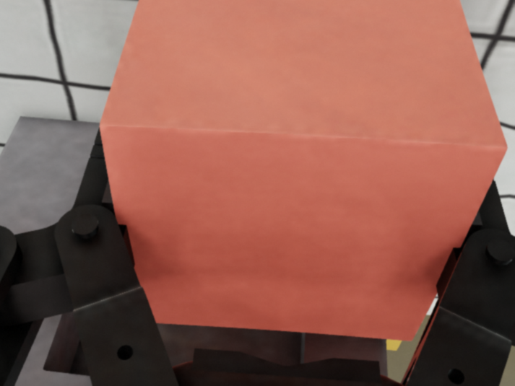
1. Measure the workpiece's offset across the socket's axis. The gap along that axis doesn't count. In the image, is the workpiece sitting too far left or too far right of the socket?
Right

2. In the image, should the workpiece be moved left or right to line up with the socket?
Left

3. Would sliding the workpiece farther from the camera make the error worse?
Yes

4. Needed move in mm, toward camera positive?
2.9 mm

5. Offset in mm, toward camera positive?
-2.9 mm

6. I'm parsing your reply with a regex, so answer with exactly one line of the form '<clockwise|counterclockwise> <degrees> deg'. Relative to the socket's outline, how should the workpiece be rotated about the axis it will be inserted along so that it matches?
clockwise 3 deg

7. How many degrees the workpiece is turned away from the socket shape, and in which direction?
3° counterclockwise
